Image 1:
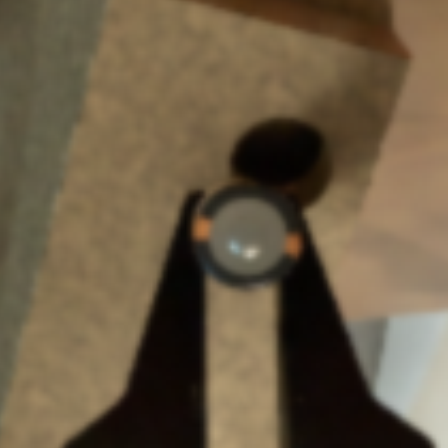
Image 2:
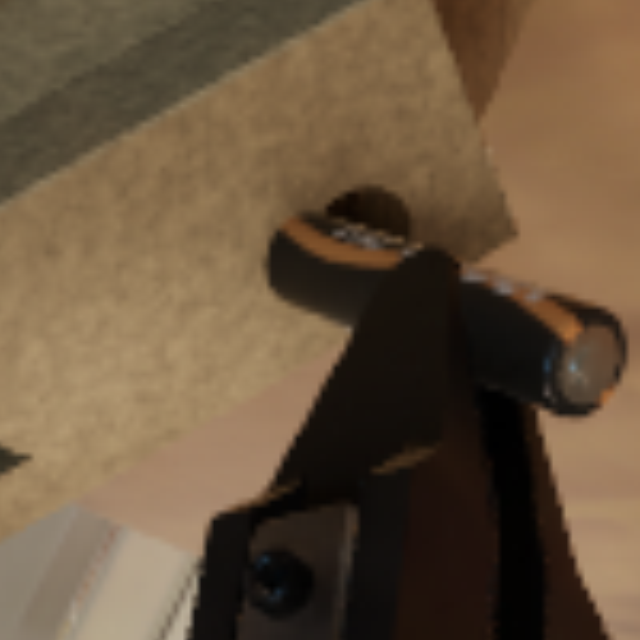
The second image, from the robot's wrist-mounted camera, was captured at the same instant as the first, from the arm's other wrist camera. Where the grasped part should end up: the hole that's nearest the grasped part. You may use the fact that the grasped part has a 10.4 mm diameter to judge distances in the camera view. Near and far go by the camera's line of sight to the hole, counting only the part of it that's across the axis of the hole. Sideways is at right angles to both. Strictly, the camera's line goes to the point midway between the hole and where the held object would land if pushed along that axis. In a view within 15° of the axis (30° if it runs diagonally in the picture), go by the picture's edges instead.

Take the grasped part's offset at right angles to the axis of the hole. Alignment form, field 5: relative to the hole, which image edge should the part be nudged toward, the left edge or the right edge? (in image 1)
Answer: Right edge
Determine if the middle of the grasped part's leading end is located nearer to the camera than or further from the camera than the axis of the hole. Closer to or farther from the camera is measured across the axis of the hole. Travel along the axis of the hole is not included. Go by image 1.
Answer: Further
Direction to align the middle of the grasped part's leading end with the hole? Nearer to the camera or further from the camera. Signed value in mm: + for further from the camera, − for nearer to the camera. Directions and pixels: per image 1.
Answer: -4.5
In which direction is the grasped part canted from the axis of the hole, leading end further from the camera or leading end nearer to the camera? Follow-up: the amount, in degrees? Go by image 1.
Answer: 17.5° further
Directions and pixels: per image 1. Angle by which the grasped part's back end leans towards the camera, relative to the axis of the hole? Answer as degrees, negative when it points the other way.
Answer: 17.5
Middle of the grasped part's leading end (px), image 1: [233, 219]
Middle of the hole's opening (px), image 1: [281, 167]
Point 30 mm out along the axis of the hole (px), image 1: [303, 253]
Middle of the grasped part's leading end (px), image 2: [300, 257]
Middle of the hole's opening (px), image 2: [359, 240]
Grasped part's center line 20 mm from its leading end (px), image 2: [419, 302]
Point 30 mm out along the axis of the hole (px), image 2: [489, 379]
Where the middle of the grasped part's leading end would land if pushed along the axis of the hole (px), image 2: [289, 244]
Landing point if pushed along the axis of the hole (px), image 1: [232, 211]
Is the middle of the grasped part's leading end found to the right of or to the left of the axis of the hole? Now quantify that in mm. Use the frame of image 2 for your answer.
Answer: 6.0 mm left
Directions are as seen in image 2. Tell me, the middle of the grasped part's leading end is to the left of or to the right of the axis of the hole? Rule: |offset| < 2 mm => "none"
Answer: Left
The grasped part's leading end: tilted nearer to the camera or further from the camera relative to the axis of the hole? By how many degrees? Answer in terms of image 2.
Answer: 1.5° further
